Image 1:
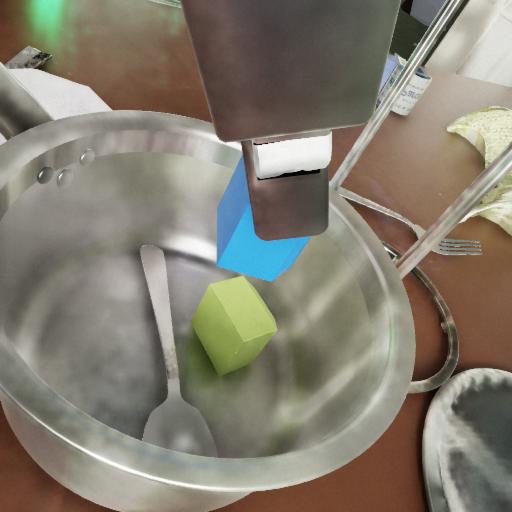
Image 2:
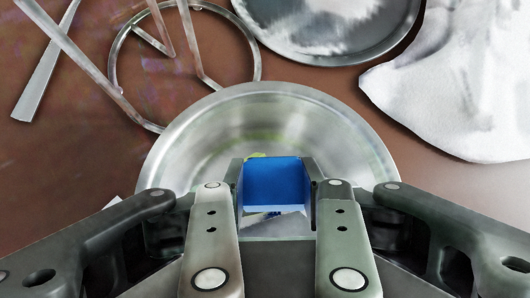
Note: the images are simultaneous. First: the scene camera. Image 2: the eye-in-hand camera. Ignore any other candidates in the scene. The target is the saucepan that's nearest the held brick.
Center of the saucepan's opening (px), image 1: (219, 241)
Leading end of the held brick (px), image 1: (244, 243)
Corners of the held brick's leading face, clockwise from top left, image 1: (216, 208), (268, 225), (276, 284), (216, 266)
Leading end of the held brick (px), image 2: (274, 192)
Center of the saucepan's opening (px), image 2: (273, 208)
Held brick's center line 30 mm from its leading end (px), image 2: (274, 182)
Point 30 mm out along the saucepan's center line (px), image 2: (279, 204)
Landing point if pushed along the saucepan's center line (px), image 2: (273, 192)
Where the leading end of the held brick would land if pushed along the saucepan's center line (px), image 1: (242, 248)
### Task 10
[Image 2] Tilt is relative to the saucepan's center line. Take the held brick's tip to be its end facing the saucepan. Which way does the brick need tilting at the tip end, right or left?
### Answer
Left
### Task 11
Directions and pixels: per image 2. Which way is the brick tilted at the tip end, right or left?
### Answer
Right
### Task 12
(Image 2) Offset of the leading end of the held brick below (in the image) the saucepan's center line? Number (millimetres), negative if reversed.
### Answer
-8
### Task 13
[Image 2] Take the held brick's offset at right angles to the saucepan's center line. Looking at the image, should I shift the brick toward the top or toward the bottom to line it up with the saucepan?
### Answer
Shift it toward the bottom of the image.
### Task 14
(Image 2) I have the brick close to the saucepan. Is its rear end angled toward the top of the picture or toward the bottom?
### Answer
Top
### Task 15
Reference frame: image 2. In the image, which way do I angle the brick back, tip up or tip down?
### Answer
Tip up
